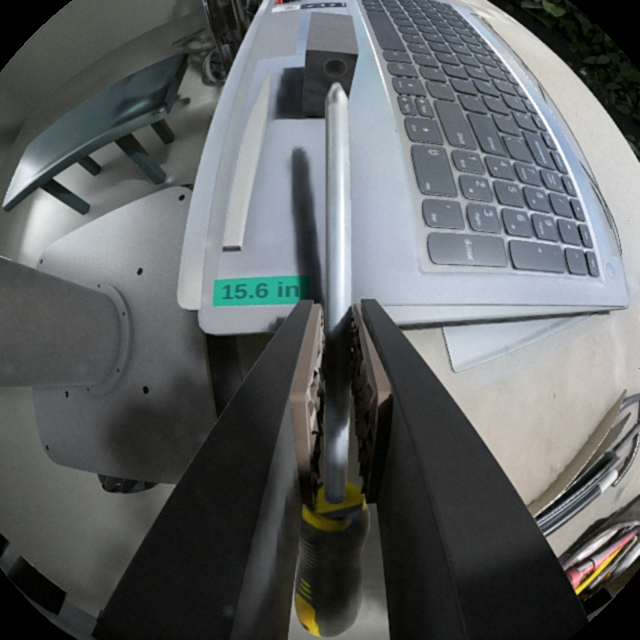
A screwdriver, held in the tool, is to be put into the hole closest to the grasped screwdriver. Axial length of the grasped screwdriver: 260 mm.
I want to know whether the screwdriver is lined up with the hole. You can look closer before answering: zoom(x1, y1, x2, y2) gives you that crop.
zoom(280, 20, 420, 160)
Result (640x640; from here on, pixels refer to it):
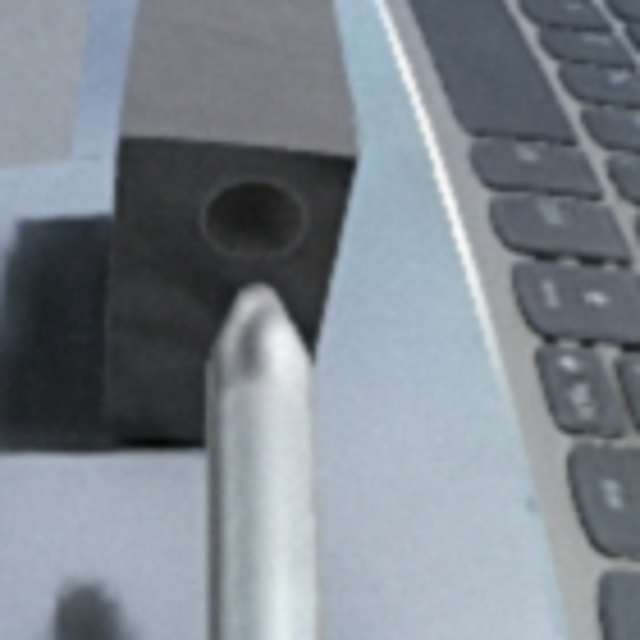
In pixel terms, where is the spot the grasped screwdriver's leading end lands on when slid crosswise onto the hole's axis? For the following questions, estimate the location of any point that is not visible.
[256, 331]
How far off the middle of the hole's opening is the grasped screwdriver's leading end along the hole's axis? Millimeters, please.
19.6 mm
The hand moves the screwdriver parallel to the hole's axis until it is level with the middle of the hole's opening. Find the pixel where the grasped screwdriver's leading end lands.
[254, 179]
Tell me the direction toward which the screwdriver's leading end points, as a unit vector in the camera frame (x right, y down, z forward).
[0.00, -1.00, -0.09]
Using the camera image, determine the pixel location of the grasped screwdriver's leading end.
[256, 287]
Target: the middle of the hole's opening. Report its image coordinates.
[253, 219]
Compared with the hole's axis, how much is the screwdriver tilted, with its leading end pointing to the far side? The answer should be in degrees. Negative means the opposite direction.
-13
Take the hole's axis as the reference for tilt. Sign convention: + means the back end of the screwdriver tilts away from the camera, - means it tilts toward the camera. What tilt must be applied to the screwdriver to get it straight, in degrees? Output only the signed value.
-13
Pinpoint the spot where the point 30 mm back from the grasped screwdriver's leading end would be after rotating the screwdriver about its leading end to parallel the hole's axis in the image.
[260, 530]
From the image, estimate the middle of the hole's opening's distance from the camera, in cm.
13.0 cm
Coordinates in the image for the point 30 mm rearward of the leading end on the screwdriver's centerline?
[263, 590]
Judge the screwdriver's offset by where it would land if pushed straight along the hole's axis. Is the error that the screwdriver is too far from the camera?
No
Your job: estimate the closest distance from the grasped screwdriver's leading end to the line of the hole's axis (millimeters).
4.6 mm
